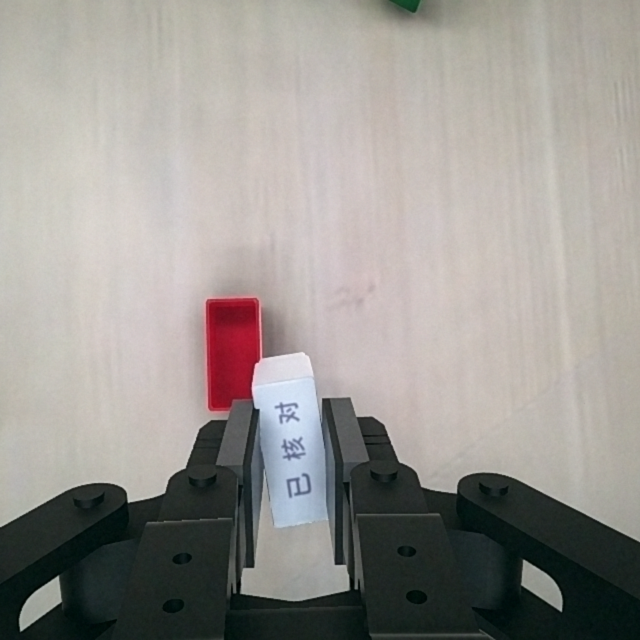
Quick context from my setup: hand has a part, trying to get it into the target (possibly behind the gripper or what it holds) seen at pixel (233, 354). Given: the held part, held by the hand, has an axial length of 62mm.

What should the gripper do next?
Swing the part's tail end 5 degrees up in the image, pivoting on its leading end. Roll it 7 degrees clockwise, as seen from its tail end. Shift the part 19 mm left and 17 mm up in the image. Then guide it straight in.
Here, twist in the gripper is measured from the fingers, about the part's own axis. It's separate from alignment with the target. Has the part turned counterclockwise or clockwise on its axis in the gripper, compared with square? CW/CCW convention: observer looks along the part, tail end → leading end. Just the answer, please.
counterclockwise
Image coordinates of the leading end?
(290, 407)
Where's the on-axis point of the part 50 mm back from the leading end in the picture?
(292, 441)
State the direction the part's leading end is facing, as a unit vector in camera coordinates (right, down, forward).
[-0.06, -0.03, 1.00]
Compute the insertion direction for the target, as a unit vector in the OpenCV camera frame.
[-0.06, 0.05, 1.00]
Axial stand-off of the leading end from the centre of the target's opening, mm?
Hard to tell from nearly end-on: about 0 to 18 mm. A look from the side would settle it.
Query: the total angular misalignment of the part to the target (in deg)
5 degrees
